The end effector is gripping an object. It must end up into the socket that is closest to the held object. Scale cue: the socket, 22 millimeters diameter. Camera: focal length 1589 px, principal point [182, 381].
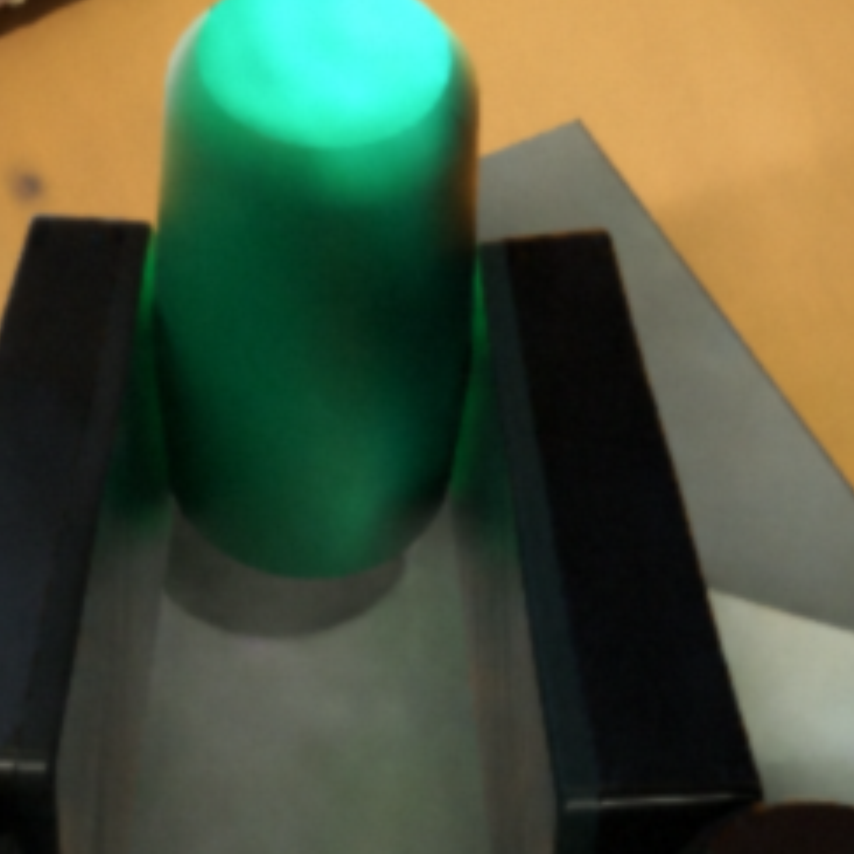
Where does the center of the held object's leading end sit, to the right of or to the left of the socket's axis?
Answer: right
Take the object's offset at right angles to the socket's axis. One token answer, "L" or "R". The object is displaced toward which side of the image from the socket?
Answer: R
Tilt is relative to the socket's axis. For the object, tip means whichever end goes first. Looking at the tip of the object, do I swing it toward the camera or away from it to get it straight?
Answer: Away
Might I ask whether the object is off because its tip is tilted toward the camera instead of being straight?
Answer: Yes
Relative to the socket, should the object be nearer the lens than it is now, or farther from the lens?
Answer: Farther
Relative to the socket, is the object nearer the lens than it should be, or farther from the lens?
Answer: Nearer
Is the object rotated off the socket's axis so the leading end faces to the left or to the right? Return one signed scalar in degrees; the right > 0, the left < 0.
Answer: 1
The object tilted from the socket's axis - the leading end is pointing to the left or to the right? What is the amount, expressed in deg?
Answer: right, 1°
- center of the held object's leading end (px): [306, 449]
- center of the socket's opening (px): [273, 495]
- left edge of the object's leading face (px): [163, 428]
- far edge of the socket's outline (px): [293, 365]
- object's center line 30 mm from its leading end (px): [347, 108]
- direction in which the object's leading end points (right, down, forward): [0.00, 0.55, 0.83]
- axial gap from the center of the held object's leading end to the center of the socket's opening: 17.3 mm
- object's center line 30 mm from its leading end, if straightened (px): [358, 149]
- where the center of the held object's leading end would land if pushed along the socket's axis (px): [287, 558]
